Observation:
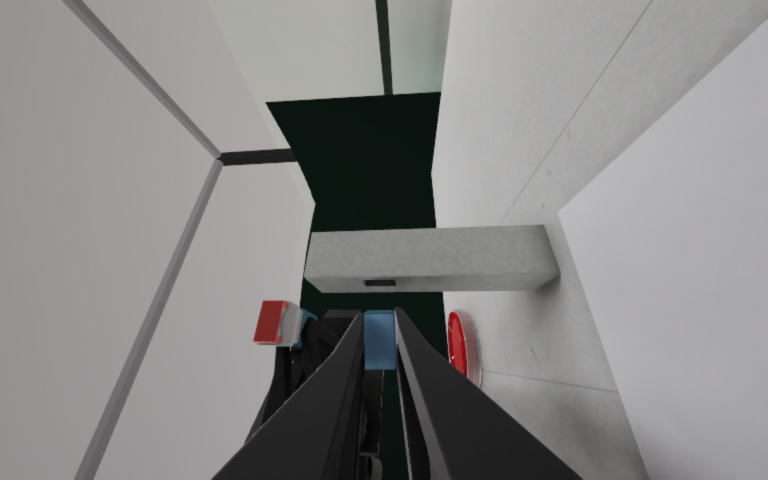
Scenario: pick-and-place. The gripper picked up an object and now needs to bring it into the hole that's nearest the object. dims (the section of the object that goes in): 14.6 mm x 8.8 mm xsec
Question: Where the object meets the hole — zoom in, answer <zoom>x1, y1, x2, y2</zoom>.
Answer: <zoom>310, 230, 470, 390</zoom>
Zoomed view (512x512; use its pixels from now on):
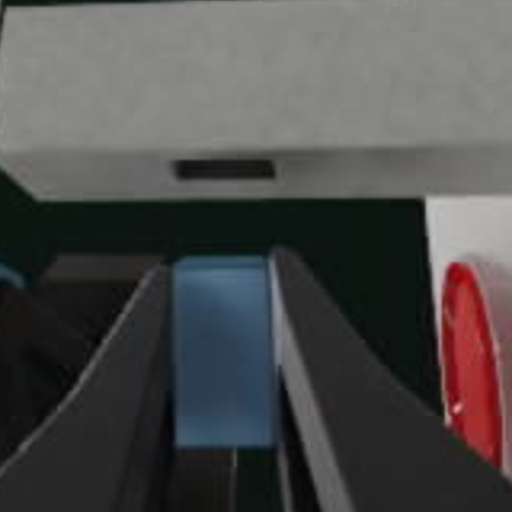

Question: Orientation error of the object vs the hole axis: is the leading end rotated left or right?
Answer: Left

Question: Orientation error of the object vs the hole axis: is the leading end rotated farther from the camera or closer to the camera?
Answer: Closer

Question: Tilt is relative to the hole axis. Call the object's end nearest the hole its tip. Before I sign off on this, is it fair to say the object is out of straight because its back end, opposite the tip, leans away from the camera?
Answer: Yes

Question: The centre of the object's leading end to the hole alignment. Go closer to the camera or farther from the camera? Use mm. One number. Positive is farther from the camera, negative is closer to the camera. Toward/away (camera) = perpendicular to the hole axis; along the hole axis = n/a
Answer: 0

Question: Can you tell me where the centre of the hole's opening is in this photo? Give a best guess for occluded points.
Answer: (222,170)

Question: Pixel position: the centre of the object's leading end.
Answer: (221,259)

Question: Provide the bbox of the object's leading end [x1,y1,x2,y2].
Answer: [165, 255, 272, 263]

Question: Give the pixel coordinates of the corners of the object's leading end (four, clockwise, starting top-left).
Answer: (165,263), (175,257), (272,255), (270,261)

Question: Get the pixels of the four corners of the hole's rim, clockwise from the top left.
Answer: (165,160), (272,158), (276,179), (177,180)

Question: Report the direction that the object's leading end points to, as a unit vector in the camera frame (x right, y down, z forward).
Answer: [-0.03, -0.98, 0.20]

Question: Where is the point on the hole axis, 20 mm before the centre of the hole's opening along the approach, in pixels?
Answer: (219,310)

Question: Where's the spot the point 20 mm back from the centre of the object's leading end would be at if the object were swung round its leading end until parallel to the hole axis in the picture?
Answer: (216,417)

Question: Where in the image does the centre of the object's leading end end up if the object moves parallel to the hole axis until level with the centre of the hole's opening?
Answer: (223,169)
